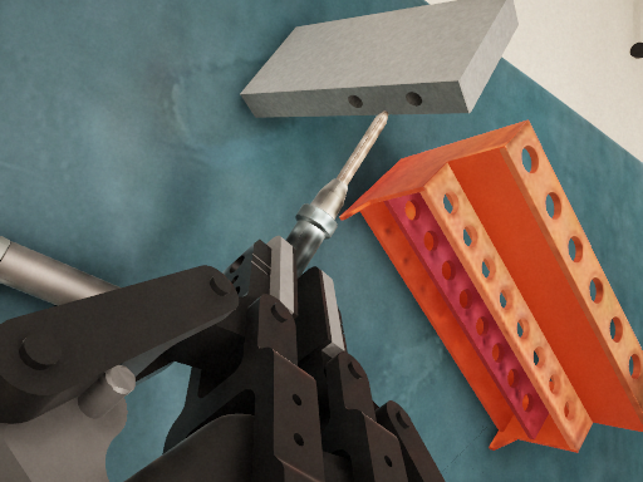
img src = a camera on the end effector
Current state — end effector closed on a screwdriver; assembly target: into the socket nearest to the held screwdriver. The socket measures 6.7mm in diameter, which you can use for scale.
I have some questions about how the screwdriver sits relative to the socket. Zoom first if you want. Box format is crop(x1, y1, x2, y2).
crop(330, 70, 460, 200)
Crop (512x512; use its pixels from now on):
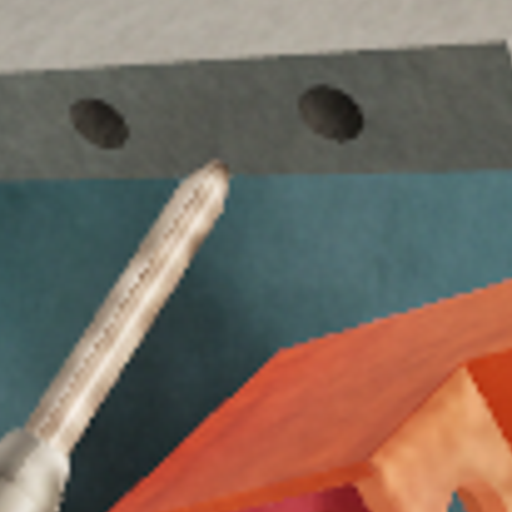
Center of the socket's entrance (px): x=331, y=114
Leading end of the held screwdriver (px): x=220, y=167
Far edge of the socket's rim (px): x=317, y=134
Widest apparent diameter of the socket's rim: 70 px
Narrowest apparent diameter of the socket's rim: 49 px
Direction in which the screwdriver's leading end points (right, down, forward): [0.51, -0.81, 0.30]
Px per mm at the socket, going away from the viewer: 7.6
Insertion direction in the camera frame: [0.48, -0.77, 0.42]
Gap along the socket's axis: 9.4 mm
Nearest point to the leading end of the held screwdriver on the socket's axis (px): x=289, y=181
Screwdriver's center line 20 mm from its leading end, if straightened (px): x=122, y=318
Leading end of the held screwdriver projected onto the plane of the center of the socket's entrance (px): x=262, y=101

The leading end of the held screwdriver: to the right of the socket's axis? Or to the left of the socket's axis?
Left

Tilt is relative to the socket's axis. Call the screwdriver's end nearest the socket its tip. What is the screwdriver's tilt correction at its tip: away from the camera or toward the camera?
The tip needs 7° away from the camera.

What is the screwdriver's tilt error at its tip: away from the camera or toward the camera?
The tip is off by 7° toward the camera.

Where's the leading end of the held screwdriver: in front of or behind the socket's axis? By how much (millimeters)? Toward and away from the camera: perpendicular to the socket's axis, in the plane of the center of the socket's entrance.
3.6 mm behind

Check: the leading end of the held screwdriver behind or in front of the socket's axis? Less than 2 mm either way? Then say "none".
Behind
